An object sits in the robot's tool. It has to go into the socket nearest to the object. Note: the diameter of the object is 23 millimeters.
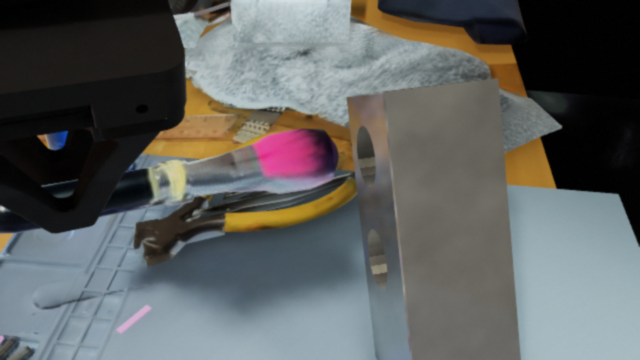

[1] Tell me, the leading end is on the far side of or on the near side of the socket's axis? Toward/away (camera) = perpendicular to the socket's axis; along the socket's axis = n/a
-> Near side

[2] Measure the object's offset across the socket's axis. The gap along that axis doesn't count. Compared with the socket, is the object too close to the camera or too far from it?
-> Too close

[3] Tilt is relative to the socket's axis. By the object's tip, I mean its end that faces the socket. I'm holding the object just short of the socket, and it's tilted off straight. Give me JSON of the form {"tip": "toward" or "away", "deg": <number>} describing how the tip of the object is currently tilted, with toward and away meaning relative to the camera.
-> {"tip": "away", "deg": 3}

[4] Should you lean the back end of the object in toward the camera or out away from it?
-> away

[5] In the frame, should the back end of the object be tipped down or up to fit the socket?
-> up

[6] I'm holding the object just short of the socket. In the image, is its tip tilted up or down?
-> Up
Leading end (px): [335, 153]
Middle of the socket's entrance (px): [365, 156]
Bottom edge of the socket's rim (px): [370, 187]
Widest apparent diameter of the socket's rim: 62 px
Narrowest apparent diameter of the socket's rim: 17 px
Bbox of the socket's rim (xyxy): [356, 125, 375, 186]
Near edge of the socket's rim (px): [374, 155]
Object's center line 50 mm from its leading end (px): [204, 177]
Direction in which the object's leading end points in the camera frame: [0.95, -0.18, 0.25]
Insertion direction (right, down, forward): [0.97, -0.14, 0.20]
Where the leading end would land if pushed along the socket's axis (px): [367, 148]
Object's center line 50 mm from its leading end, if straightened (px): [203, 171]
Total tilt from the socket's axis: 4°
